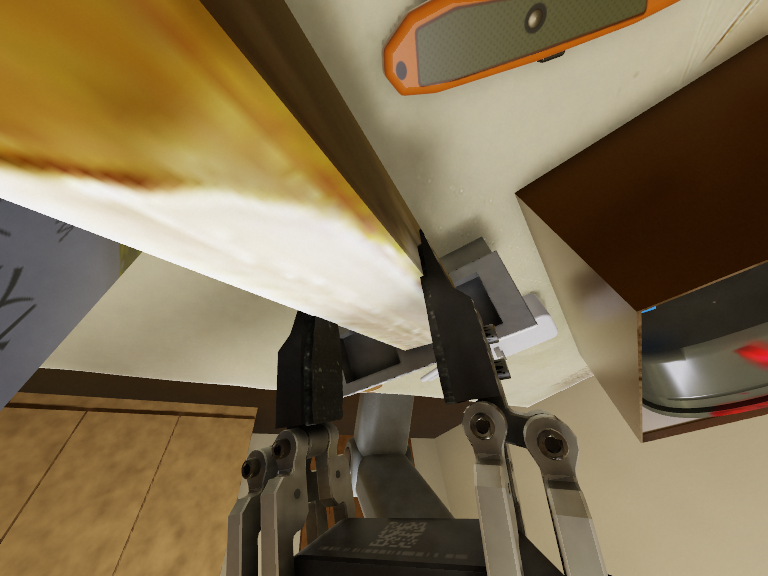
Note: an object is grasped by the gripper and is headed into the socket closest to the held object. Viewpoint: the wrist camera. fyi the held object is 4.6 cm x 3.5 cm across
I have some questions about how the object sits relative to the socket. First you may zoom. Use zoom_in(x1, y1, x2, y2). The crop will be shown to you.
zoom_in(160, 60, 530, 430)
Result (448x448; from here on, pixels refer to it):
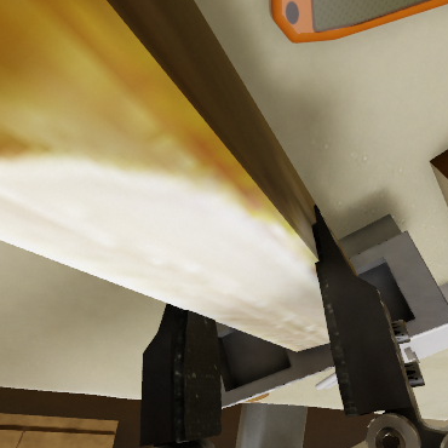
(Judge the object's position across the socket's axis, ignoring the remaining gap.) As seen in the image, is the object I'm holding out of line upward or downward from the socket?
downward
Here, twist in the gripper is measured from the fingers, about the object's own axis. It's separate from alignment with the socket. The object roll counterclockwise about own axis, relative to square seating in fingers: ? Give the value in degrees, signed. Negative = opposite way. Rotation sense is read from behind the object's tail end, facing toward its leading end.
2
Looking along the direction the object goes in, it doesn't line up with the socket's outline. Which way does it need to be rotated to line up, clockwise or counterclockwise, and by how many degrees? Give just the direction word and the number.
counterclockwise 6
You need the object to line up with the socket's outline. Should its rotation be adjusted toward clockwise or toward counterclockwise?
It should be adjusted toward counterclockwise.
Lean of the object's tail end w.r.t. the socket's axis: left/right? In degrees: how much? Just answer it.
Left, 1°
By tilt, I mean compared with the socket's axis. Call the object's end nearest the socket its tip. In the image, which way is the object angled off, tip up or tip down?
Tip down
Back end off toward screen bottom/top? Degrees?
Toward screen top, 8°
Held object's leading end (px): [326, 312]
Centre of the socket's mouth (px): [357, 304]
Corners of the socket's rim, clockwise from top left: [307, 292], [383, 256], [415, 318], [330, 351]
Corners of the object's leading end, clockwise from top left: [285, 296], [357, 272], [375, 330], [296, 351]
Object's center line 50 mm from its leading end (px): [294, 284]
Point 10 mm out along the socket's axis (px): [353, 301]
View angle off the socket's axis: 13°
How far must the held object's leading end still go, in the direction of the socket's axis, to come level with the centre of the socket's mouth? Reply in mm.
Hard to tell when looking along the axis: probably 0 to 13 mm. A side view would help.
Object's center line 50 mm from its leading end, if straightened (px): [295, 299]
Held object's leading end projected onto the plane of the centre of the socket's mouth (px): [328, 312]
